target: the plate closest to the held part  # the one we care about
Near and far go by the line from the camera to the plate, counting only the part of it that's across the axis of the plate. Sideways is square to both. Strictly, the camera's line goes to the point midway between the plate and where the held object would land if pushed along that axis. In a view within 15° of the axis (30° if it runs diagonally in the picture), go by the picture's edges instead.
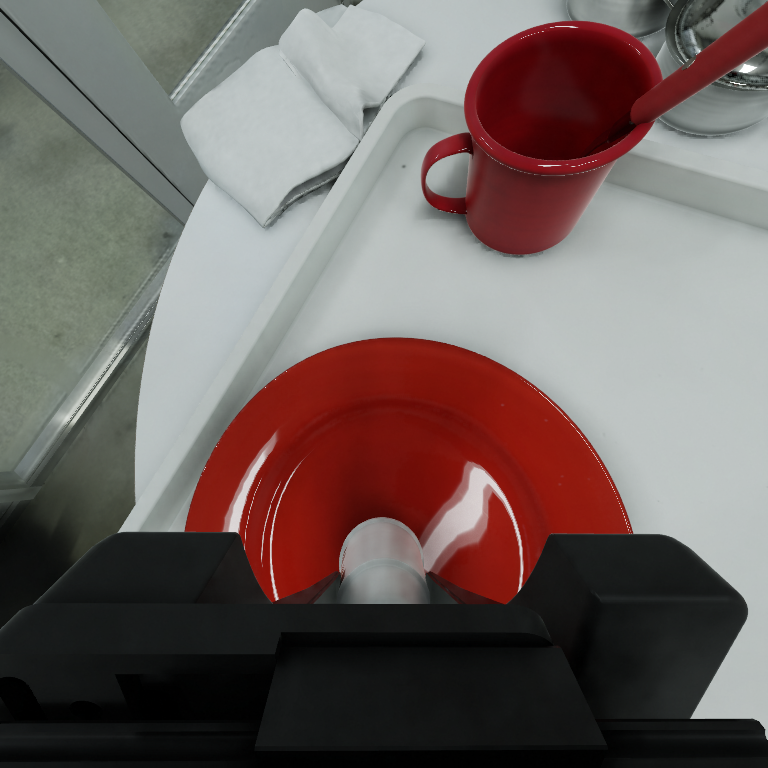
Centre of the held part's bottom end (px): (381, 560)
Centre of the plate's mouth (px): (386, 566)
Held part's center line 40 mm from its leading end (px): (383, 599)
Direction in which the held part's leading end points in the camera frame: [-0.03, 0.13, 0.99]
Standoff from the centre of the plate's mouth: 8.0 mm
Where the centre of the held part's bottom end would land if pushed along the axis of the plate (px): (384, 556)
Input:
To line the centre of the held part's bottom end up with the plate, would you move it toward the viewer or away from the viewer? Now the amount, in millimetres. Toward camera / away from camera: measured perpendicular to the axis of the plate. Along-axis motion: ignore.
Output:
Away, 4.2 mm
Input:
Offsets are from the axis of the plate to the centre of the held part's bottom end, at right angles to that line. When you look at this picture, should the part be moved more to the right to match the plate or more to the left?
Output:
right
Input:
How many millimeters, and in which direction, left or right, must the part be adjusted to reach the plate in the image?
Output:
3.7 mm, right
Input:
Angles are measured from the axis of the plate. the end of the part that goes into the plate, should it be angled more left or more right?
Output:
right
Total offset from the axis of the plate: 5.6 mm
